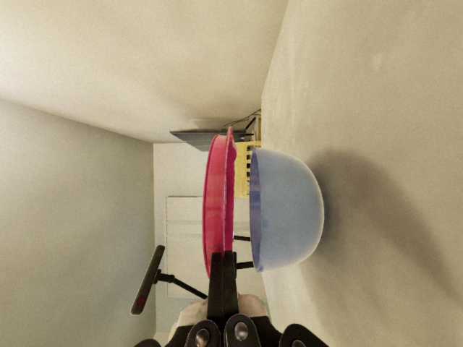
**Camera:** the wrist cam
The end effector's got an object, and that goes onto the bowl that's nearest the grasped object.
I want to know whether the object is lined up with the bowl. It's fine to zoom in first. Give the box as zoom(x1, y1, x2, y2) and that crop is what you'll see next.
zoom(130, 87, 390, 347)
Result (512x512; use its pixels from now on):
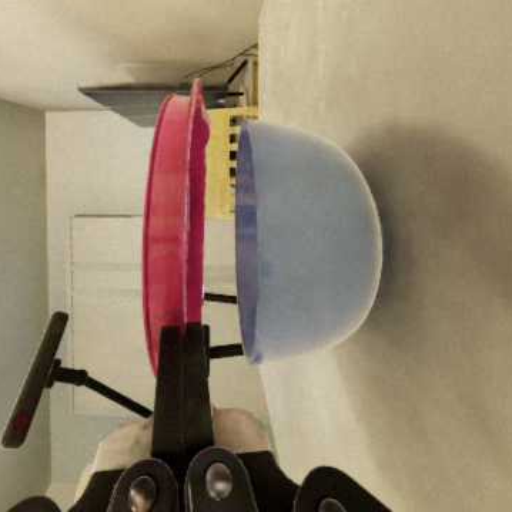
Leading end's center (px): (209, 224)
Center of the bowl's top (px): (241, 231)
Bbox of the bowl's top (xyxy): [234, 119, 257, 365]
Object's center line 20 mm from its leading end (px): (177, 223)
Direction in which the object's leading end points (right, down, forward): [1.00, 0.01, -0.06]
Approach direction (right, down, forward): [1.00, 0.00, -0.06]
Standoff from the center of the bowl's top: 21.4 mm
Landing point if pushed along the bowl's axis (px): (243, 224)
